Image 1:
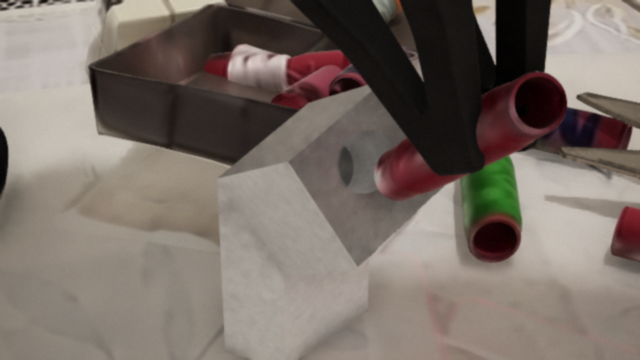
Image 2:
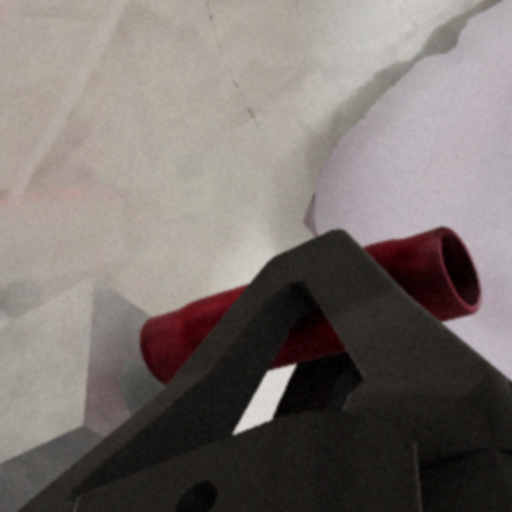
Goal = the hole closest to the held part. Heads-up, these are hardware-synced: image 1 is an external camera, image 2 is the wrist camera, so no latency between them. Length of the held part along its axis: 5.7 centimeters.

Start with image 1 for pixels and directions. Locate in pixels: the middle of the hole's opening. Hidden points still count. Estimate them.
(366, 161)
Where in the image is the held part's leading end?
(399, 174)
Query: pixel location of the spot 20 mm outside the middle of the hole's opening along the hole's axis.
(416, 150)
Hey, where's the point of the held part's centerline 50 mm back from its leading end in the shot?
(518, 112)
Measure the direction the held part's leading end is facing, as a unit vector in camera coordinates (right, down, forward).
[-0.43, 0.25, 0.87]
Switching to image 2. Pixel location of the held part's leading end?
(166, 353)
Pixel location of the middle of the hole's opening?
(152, 399)
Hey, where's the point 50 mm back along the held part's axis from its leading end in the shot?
(416, 282)
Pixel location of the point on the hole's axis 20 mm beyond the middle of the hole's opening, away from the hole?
(241, 358)
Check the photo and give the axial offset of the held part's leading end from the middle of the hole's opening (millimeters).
5.4 mm
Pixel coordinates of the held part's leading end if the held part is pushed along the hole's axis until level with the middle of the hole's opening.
(144, 364)
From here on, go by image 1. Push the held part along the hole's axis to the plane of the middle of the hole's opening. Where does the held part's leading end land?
(386, 176)
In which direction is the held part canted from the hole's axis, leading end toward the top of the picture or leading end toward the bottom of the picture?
Down
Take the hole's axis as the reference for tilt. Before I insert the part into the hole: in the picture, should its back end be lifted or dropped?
Dropped
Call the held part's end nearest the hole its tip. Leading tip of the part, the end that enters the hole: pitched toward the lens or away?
Away
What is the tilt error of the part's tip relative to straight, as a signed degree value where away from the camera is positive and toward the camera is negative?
+4.9°
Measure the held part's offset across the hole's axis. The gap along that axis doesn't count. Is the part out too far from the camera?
Yes
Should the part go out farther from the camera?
No
